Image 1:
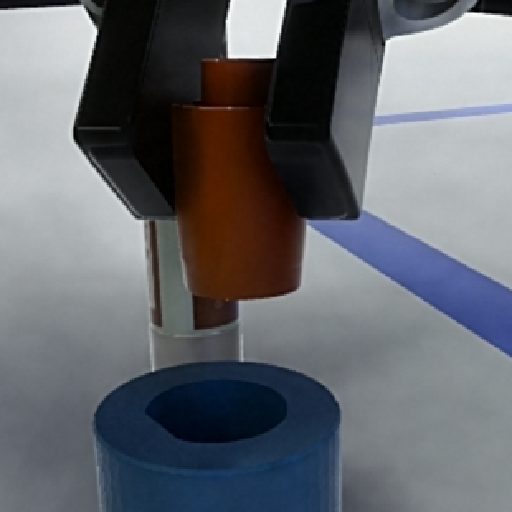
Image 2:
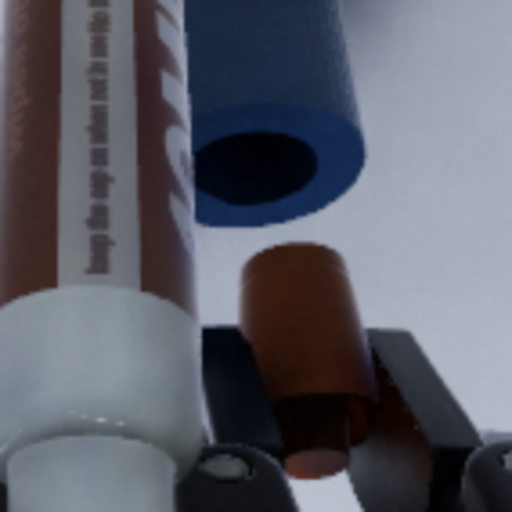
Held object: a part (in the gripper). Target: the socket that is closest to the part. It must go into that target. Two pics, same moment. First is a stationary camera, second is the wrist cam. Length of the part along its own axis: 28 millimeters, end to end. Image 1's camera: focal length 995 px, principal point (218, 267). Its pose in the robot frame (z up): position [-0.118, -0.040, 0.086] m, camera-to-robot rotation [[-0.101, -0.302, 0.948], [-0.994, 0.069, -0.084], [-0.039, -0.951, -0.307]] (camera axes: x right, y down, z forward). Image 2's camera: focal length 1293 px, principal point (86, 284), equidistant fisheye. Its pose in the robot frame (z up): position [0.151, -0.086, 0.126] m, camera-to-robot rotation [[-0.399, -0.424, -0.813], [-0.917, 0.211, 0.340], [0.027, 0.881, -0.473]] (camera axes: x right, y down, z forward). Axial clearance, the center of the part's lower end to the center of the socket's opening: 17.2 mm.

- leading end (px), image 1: (243, 285)
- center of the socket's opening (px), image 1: (216, 409)
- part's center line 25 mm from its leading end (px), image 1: (239, 86)
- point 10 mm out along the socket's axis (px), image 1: (213, 339)
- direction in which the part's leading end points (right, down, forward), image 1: [0.03, 0.97, 0.23]
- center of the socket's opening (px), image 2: (251, 169)
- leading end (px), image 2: (293, 272)
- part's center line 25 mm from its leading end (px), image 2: (312, 441)
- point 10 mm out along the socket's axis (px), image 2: (258, 231)
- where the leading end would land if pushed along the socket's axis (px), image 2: (280, 165)
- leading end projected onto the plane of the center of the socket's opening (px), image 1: (247, 408)

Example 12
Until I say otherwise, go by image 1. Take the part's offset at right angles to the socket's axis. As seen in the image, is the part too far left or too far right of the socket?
Too far right

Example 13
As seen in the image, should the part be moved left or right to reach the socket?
Left

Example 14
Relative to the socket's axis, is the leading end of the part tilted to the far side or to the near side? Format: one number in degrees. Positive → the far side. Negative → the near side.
-5

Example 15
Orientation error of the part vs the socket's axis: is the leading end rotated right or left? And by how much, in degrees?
left, 1°

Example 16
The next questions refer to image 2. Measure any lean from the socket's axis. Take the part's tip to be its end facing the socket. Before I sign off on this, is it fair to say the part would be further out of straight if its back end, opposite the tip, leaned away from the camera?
No

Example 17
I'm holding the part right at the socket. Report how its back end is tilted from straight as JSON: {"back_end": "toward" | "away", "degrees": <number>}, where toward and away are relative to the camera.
{"back_end": "toward", "degrees": 5}
